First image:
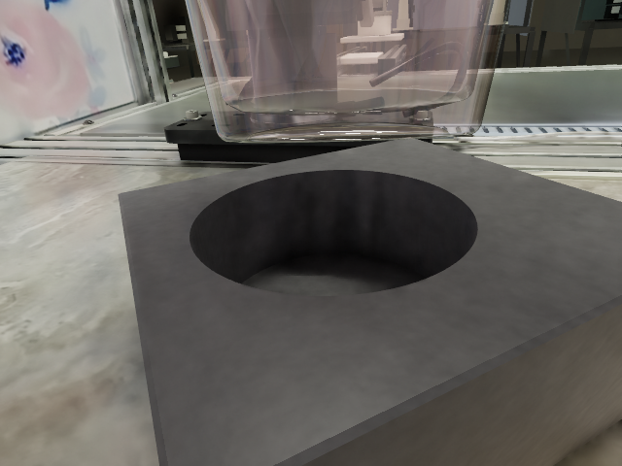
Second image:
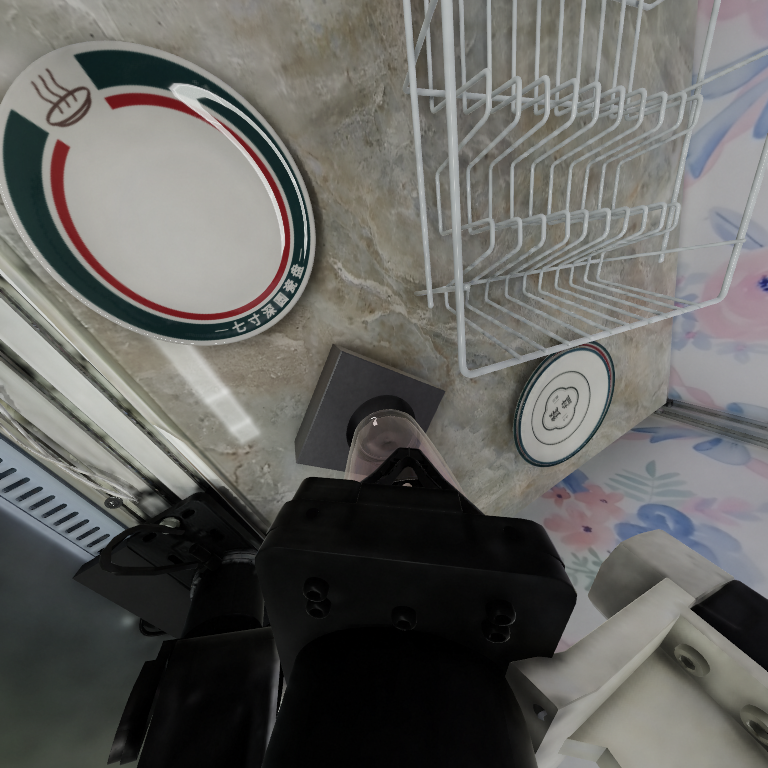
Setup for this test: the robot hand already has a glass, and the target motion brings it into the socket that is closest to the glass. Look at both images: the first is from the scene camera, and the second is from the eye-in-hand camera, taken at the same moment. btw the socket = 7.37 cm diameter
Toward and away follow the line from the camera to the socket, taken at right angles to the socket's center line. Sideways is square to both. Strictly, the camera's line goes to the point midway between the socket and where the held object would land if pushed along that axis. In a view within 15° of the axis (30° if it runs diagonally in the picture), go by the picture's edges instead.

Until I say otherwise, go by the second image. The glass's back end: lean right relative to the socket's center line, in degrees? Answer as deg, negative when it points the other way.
-15.6

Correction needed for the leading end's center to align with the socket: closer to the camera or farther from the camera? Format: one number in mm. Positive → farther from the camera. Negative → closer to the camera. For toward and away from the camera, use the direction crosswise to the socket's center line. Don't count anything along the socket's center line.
+4.3
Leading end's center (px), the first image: (345, 139)
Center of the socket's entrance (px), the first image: (330, 213)
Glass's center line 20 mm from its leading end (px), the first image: (344, 53)
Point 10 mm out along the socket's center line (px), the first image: (329, 178)
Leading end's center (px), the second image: (386, 436)
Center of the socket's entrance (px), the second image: (382, 429)
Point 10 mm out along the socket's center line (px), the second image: (386, 434)
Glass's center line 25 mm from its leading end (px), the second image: (390, 455)
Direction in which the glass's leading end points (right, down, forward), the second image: [-0.12, -0.44, 0.89]
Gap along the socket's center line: 19.8 mm
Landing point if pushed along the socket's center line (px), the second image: (379, 427)
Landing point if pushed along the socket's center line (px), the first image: (346, 212)

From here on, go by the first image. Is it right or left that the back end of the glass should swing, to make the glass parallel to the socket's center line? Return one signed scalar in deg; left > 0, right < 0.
+0.8
